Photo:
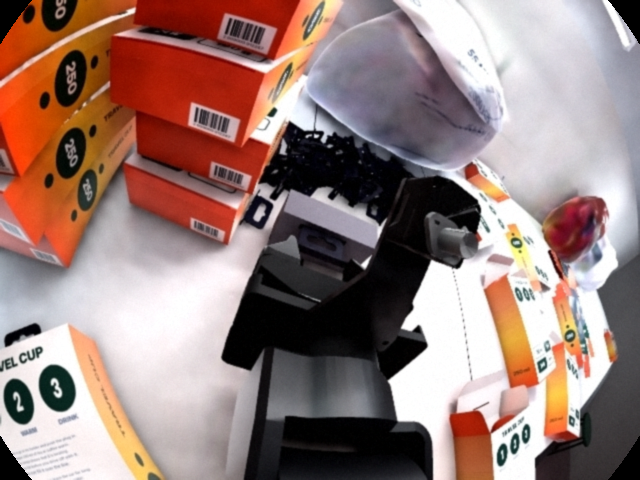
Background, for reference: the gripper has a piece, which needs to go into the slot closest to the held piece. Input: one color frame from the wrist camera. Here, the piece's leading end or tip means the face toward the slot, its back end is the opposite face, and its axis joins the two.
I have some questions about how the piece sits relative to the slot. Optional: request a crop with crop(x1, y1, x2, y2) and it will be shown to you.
crop(270, 180, 370, 280)
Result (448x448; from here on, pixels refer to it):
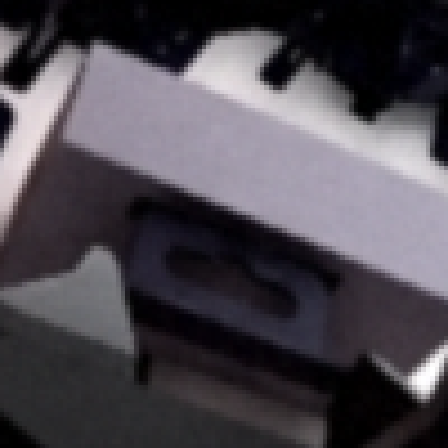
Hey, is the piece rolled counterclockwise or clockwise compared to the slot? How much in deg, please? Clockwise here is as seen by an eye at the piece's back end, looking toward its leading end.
0°
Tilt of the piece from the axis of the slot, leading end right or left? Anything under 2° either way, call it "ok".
ok
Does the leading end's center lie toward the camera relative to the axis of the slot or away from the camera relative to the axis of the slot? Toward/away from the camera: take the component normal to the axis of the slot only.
toward
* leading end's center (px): x=237, y=243
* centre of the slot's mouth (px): x=236, y=246
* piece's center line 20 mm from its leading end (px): x=223, y=321
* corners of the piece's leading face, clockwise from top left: x=152, y=205, x=322, y=274, x=318, y=279, x=149, y=210
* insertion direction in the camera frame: [0.13, -0.76, 0.63]
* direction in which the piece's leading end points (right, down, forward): [0.13, -0.75, 0.64]
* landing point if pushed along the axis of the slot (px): x=237, y=239
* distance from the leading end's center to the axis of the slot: 2.3 mm
